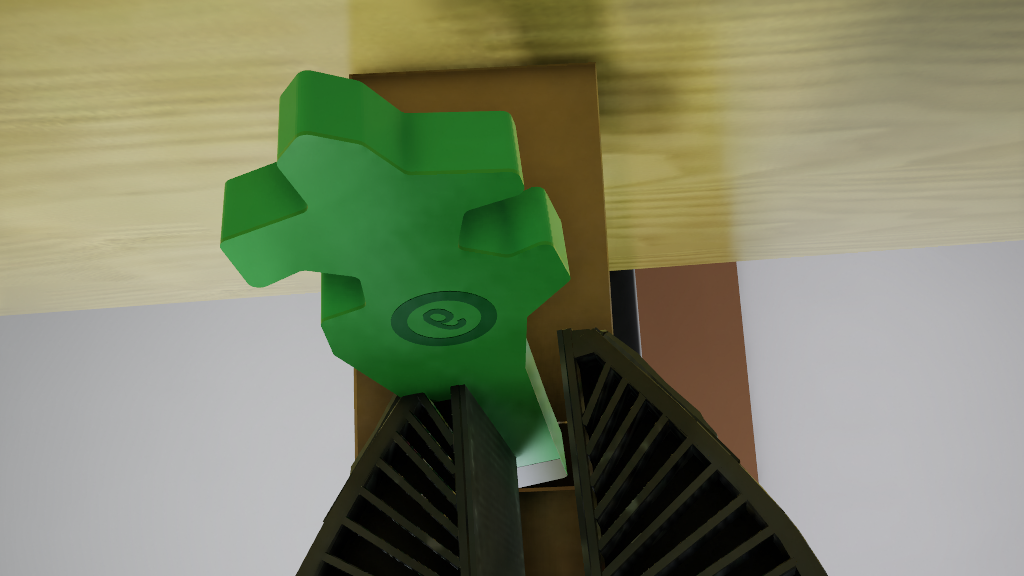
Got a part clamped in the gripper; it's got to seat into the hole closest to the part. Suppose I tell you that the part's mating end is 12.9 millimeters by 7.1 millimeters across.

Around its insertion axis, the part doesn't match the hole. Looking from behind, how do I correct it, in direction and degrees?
Clockwise by 5.9°

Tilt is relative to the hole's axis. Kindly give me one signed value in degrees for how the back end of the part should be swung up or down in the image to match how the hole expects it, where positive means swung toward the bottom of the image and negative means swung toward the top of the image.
+21.3°

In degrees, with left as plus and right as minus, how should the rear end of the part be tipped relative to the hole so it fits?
-10.3°

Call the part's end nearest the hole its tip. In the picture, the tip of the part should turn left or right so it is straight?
left

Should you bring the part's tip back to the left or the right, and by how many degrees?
The left, 10.3°

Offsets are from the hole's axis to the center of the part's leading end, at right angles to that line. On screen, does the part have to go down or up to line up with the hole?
Up

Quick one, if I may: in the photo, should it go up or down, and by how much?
Up, 1.4 mm

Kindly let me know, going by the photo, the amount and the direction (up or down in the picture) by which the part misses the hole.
Down, 1.4 mm

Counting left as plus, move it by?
-1.8 mm

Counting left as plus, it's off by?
1.8 mm

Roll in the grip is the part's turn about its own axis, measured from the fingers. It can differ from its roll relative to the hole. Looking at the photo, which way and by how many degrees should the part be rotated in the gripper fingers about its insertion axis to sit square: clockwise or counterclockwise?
clockwise, 1.8°

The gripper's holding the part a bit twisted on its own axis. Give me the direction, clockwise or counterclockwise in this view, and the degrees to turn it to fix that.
Clockwise, 1.8°
